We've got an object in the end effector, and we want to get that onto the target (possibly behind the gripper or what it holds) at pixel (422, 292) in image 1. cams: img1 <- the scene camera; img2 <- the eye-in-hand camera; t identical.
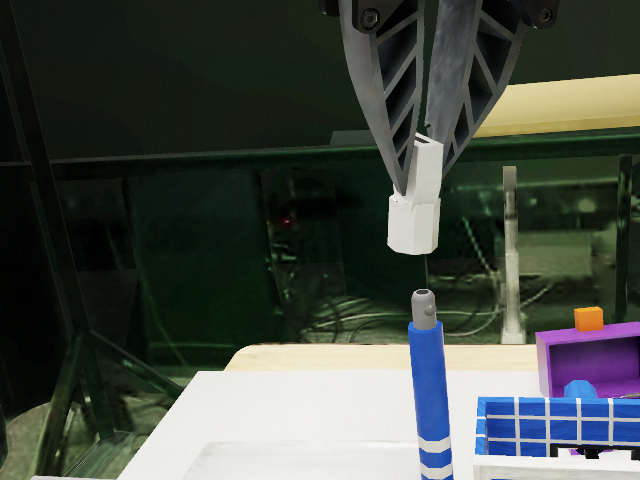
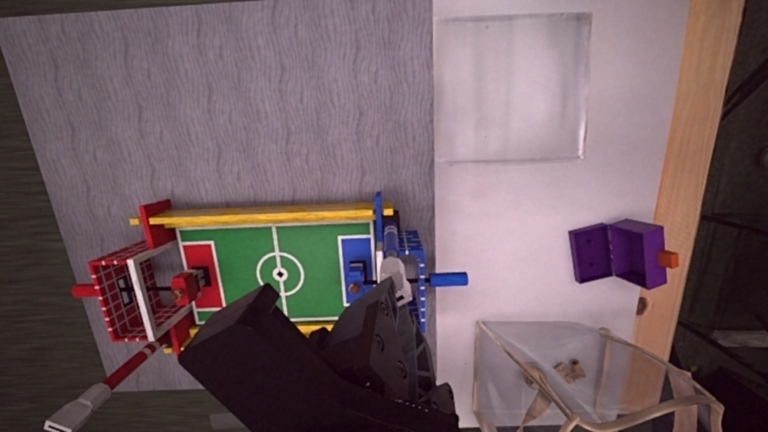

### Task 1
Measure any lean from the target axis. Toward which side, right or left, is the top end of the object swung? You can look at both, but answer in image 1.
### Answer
right
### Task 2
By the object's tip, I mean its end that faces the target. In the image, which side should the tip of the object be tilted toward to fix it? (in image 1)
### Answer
Right
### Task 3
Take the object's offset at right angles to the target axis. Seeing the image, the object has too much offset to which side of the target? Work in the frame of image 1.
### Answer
The left
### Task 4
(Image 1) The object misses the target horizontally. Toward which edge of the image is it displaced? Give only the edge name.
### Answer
left
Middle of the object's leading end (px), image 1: (412, 246)
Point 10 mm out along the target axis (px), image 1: (420, 265)
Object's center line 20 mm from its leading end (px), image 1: (415, 191)
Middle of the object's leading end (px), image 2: (391, 267)
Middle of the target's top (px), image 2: (391, 260)
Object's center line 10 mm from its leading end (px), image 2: (392, 275)
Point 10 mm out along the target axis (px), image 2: (391, 266)
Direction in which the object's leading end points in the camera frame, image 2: [0.00, -0.36, 0.93]
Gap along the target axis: 17.3 mm
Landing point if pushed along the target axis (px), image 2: (391, 258)
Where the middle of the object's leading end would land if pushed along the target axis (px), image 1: (416, 292)
